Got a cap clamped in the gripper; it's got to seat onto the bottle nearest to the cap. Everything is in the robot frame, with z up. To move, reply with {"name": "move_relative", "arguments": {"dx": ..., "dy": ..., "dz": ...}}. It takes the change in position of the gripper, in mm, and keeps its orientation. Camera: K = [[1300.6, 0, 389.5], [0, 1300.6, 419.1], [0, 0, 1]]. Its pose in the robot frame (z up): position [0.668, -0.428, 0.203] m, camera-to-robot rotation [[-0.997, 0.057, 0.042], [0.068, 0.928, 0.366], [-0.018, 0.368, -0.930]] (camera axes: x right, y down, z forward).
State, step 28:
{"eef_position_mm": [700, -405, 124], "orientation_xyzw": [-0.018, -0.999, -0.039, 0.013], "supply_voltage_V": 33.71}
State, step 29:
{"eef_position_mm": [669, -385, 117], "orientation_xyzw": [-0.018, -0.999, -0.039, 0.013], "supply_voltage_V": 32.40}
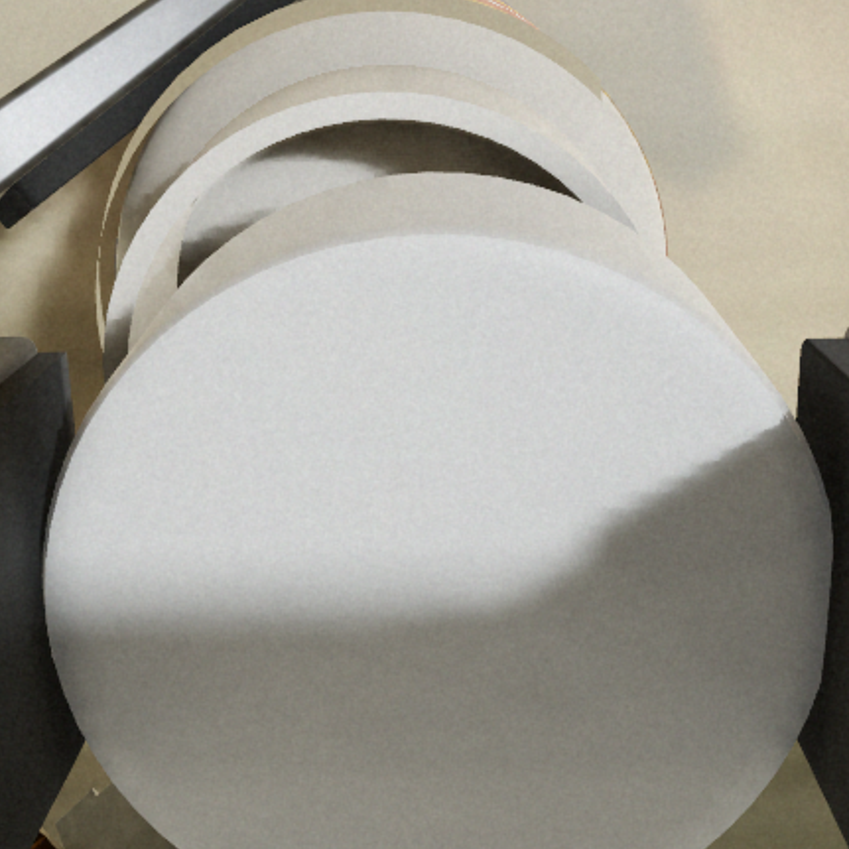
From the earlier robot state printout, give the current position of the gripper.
[669, -385, 117]
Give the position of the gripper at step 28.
[700, -405, 124]
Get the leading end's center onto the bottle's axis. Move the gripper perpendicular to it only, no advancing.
{"name": "move_relative", "arguments": {"dx": 3, "dy": -8, "dz": 0}}
